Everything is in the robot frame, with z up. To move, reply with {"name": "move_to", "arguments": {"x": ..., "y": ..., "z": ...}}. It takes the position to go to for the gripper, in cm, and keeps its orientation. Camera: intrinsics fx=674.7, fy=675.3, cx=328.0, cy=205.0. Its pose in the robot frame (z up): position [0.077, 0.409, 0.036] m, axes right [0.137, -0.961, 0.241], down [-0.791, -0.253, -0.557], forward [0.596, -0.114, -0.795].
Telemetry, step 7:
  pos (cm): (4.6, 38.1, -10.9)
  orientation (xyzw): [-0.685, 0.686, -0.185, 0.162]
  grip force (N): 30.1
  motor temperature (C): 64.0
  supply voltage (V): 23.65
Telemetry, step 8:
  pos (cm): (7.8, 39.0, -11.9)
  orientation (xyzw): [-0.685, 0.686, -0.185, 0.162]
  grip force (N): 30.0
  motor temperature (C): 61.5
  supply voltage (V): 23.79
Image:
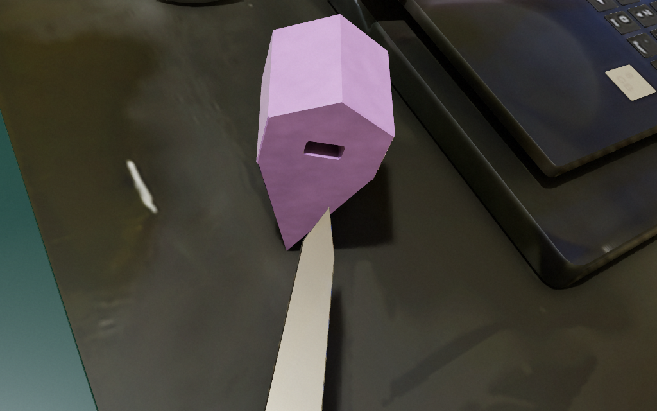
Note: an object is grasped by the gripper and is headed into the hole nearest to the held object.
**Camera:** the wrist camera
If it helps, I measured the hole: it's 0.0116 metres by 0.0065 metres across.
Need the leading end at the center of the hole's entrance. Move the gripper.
{"name": "move_to", "arguments": {"x": 9.6, "y": 39.5, "z": -11.6}}
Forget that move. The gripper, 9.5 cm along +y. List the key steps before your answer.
Now at (7.8, 39.0, -11.9)
Move by (0.0, 9.5, 0.0)
x: 7.8 + 0.0 = 7.8
y: 39.0 + 9.5 = 48.5
z: -11.9 + 0.0 = -11.9
So: {"name": "move_to", "arguments": {"x": 7.8, "y": 48.5, "z": -11.9}}
